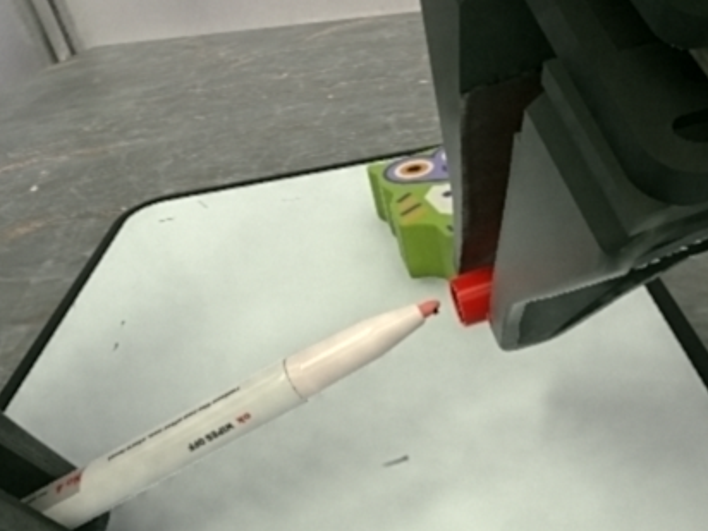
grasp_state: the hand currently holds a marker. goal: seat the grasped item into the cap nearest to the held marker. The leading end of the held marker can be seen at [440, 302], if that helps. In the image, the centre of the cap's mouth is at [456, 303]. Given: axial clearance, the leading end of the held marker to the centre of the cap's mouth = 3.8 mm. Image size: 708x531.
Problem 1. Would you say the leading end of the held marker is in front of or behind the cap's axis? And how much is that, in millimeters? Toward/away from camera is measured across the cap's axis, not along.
Can't tell exactly from this view: probably between 8.0 mm in front and 3.0 mm behind. I'd look again from closer, or from another side.
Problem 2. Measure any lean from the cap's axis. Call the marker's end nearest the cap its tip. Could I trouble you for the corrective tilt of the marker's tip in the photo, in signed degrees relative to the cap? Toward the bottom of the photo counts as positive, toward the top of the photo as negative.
+11°
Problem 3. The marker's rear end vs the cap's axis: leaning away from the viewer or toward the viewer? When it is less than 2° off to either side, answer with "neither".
Away
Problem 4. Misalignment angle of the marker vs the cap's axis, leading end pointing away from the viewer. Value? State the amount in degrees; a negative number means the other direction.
-9
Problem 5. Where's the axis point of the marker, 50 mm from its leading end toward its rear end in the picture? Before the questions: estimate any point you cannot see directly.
[222, 420]
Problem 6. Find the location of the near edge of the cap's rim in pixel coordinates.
[459, 302]
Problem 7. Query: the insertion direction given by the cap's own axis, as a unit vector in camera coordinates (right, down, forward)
[0.95, -0.29, 0.11]
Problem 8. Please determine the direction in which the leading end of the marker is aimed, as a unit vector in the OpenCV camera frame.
[0.88, -0.48, -0.03]
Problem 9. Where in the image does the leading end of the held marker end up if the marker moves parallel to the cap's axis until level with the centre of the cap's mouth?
[458, 297]
